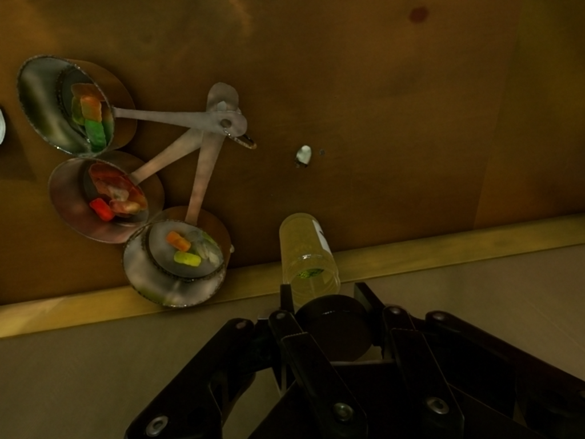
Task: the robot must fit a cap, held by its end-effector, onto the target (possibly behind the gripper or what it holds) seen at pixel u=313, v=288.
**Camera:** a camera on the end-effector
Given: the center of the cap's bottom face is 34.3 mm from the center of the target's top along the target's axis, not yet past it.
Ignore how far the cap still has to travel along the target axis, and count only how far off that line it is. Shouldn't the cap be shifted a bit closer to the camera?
No

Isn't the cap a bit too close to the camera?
Yes

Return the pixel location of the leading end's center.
[329, 323]

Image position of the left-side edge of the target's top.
[286, 294]

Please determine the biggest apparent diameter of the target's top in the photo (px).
55

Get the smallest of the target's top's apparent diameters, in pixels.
42

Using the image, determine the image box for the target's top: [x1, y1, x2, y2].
[286, 266, 340, 308]

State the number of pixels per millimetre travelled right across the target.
1.4

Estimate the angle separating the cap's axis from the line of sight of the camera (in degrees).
50

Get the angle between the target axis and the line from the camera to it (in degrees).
42

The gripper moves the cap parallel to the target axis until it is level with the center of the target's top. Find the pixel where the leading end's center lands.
[318, 283]

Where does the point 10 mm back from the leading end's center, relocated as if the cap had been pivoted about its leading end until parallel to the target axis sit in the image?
[333, 338]
